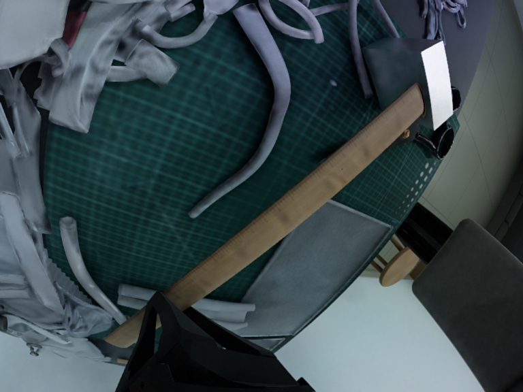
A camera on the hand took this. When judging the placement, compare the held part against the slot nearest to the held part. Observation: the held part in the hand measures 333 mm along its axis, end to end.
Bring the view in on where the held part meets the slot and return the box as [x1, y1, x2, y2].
[330, 30, 450, 150]
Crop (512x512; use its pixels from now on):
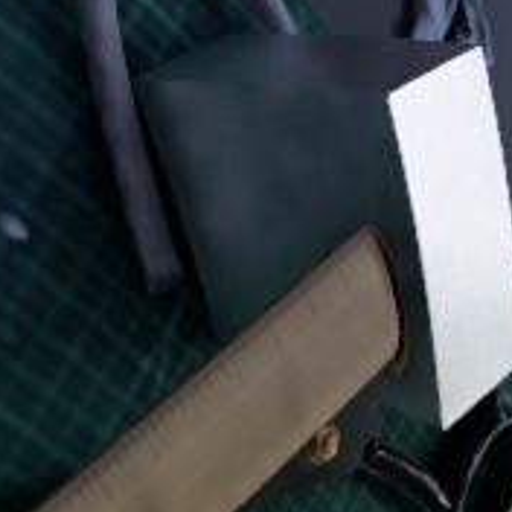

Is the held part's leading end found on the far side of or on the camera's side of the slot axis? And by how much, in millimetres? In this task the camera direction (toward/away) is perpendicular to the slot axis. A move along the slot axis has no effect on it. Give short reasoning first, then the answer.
Leading end at x=386, y=291, slot at x=393, y=303
Gap along the axis ≈ 10.1 mm
Pushed straight in, it lands at x=416, y=269
Its miss has a component of 38.2 px towards the camera
Scale that way ≈ 3.42 px/mm
Offset = 38.2 / 3.42 = 11.2 mm
=> 11.2 mm to the camera's side

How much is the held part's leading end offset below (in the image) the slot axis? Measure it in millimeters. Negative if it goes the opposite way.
-2.5

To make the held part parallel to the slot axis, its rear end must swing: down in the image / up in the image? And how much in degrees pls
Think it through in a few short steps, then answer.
Leading end at x=386, y=291
50 mm back along its center line: x=216, y=451
If it were straight, that would be at x=198, y=427
The difference has a component of 29.4 px down in the image
At about 6.59 px/mm, that's 29.4 / 6.59 = 4.5 mm
Its rear end leans asin(4.5 / 50) = 5° that way, so its leading end points up in the image
=> 5 degrees up

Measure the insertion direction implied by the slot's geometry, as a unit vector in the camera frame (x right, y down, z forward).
[0.82, -0.57, -0.08]

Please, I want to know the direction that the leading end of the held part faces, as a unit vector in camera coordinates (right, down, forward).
[0.77, -0.64, -0.08]
